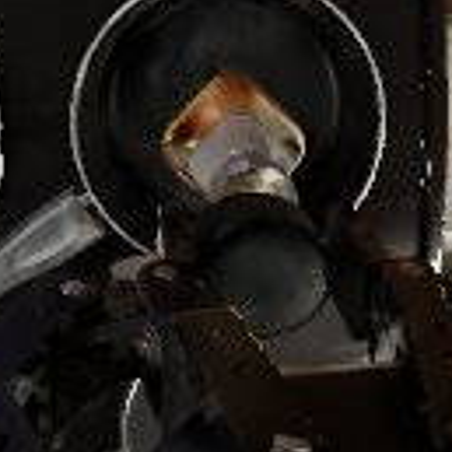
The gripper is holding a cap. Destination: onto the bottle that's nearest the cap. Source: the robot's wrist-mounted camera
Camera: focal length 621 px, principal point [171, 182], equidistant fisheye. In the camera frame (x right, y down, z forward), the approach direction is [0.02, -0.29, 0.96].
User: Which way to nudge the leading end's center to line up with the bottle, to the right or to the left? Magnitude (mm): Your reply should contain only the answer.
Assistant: right, 5.3 mm
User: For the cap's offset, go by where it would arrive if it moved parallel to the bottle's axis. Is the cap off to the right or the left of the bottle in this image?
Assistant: The left
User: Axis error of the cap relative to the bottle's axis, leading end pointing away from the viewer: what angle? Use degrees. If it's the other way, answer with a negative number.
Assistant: -4.8
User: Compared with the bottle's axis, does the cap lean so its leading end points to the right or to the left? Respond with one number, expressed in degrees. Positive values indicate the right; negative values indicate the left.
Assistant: 0.0
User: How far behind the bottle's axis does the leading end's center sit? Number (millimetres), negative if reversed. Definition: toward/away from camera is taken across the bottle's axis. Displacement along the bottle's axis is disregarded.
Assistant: -11.8
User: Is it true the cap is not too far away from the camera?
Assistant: Yes
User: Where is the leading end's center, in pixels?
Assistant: [253, 251]
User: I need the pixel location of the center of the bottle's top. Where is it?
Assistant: [255, 205]
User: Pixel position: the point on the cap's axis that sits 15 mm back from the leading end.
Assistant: [260, 277]
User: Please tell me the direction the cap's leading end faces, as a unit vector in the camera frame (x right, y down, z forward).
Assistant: [-0.01, -0.37, 0.93]
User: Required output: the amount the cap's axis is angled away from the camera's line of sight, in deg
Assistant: 29.1 degrees
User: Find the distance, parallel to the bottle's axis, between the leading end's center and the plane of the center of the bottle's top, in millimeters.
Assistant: Can't tell exactly at this size: probably 60 to 85 mm. A closer look would help.
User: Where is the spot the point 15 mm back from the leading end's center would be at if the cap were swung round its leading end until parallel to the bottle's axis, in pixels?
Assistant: [258, 273]
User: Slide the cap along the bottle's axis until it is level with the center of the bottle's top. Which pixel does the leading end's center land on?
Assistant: [234, 181]
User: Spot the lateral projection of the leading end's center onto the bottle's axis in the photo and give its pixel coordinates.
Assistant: [280, 281]
